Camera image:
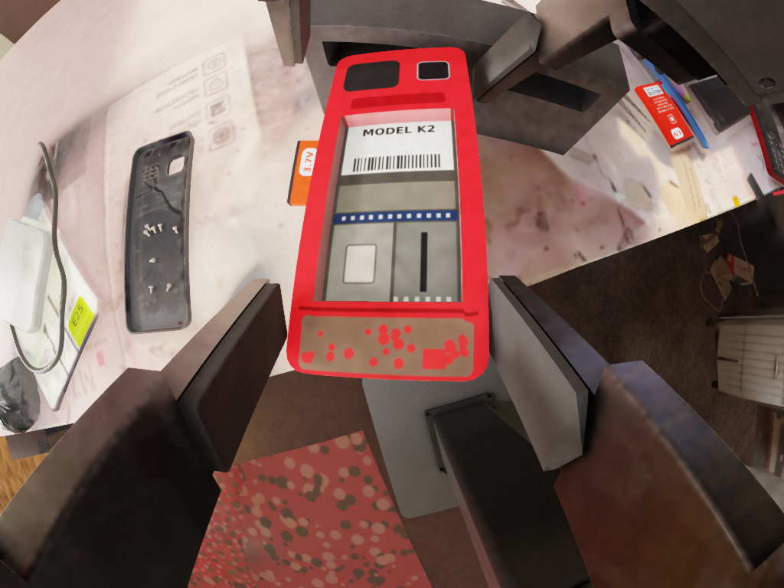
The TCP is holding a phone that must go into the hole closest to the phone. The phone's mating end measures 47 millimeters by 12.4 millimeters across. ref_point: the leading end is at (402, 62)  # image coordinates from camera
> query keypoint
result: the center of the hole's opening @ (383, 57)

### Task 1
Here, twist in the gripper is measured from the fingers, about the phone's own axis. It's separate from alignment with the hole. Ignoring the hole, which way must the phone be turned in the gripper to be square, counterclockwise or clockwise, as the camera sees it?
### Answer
It must be turned clockwise in the gripper.
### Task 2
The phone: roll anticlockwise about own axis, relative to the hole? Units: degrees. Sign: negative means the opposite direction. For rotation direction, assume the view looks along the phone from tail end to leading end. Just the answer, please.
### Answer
10
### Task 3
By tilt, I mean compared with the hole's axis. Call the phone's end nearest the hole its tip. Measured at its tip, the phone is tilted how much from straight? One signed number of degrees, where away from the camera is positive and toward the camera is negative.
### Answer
+13°
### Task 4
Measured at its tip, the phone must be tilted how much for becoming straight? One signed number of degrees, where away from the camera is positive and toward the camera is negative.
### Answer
-13°
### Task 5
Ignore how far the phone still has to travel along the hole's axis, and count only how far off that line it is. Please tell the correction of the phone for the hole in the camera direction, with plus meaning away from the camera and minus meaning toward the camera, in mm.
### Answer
+11.3 mm
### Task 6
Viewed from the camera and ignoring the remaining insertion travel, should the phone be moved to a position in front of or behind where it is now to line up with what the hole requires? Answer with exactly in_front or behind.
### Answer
behind
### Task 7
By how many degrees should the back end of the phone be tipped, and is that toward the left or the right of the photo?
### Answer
4°, toward the left.
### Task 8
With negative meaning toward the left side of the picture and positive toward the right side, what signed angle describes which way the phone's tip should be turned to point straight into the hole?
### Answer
+4°
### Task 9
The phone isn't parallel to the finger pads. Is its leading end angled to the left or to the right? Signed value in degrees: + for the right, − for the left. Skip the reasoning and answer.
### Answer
4
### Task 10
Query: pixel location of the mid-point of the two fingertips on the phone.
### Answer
(384, 309)
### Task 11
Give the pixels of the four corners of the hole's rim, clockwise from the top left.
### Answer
(321, 41), (446, 52), (441, 76), (328, 66)
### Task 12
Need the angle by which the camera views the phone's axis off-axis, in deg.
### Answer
36°
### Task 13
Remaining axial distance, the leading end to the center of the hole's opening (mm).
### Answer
11.2 mm
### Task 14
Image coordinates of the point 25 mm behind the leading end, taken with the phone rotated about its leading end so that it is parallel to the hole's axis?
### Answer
(392, 111)
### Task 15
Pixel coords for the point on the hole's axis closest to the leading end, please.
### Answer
(379, 75)
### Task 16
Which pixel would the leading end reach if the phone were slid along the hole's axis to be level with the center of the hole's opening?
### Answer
(406, 43)
